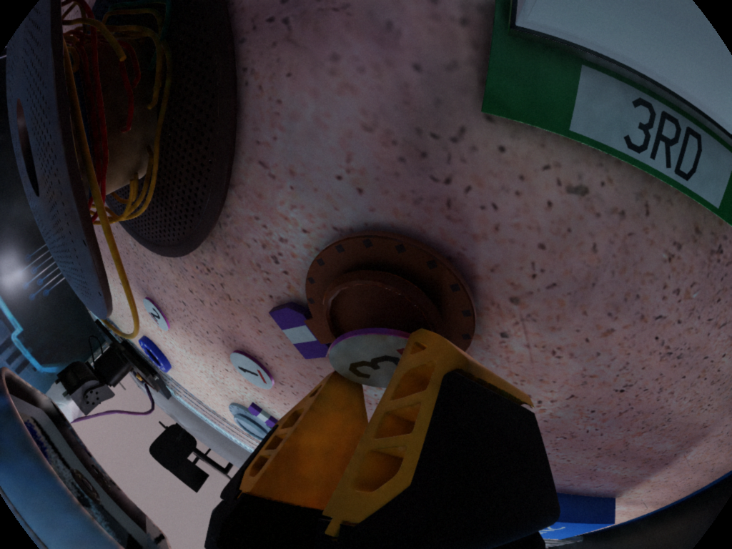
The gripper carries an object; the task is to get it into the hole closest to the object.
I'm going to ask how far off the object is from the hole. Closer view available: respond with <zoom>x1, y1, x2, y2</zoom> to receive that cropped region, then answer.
<zoom>340, 230, 590, 480</zoom>
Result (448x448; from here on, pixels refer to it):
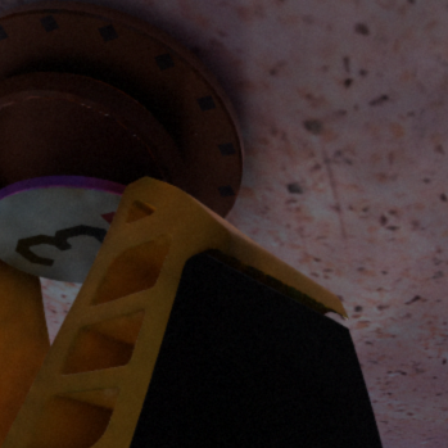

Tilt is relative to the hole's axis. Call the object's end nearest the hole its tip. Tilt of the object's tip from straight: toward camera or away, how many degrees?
Toward, 5°

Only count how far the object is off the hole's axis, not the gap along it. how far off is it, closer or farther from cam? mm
farther, 5 mm

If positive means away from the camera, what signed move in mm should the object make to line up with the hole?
-5 mm

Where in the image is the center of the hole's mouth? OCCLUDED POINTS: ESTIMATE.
[66, 181]

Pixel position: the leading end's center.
[76, 230]

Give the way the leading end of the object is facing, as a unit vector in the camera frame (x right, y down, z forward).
[0.12, -0.68, 0.72]

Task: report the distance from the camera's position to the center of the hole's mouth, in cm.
11.2 cm

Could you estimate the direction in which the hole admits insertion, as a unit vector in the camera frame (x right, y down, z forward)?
[0.37, -0.53, 0.76]

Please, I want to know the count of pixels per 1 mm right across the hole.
4.7

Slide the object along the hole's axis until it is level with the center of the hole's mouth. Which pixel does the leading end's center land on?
[86, 207]
